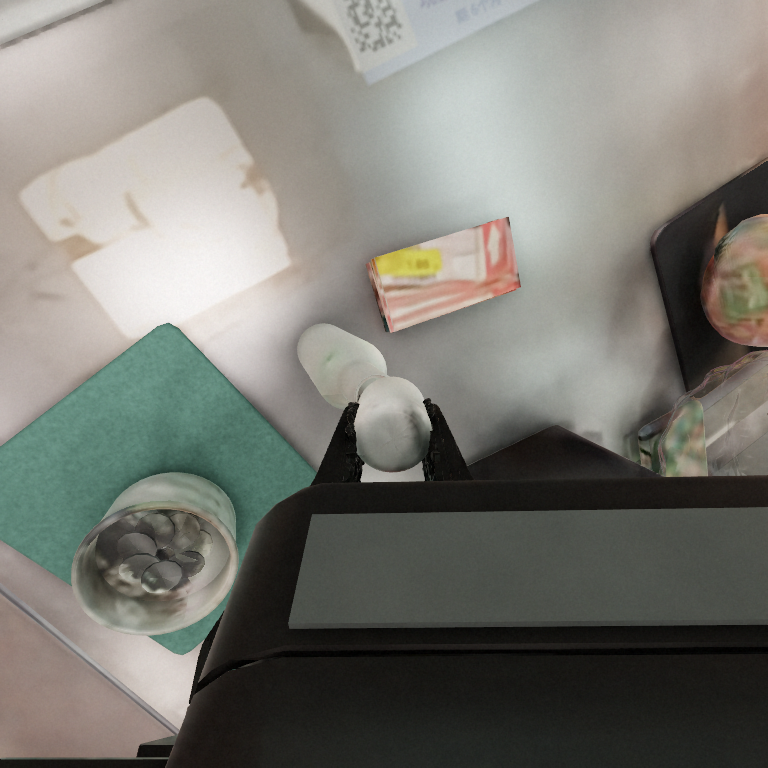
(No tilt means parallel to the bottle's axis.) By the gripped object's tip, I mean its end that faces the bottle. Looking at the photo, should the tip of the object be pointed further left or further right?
It should be pointed further left.
